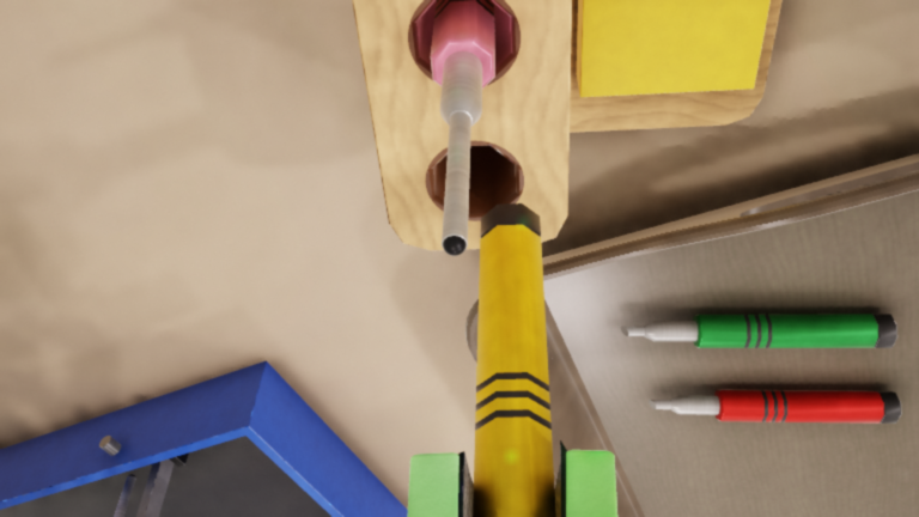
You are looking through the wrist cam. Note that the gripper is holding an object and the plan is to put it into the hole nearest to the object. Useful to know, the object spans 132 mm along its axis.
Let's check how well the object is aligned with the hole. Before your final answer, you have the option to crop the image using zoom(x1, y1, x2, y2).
zoom(370, 40, 770, 440)
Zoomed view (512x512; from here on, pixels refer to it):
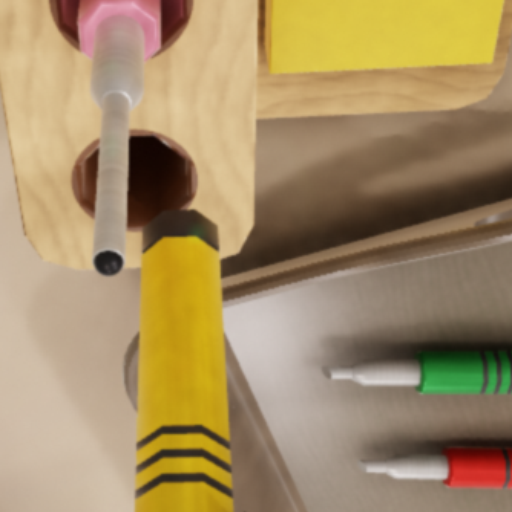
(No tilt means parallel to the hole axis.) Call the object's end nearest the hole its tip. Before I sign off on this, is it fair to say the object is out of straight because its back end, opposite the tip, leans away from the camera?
Yes
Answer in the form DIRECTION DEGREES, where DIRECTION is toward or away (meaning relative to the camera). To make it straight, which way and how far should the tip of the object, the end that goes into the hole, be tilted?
away 2
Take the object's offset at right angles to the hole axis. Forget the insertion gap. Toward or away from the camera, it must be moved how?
Away from the camera
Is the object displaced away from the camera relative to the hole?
No
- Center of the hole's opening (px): (134, 182)
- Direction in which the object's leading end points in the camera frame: [0.04, -0.69, 0.73]
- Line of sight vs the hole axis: 36 degrees
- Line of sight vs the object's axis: 41 degrees
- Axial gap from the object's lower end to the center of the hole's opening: 21.2 mm
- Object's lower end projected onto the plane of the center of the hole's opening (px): (178, 165)
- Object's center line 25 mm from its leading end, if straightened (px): (183, 334)
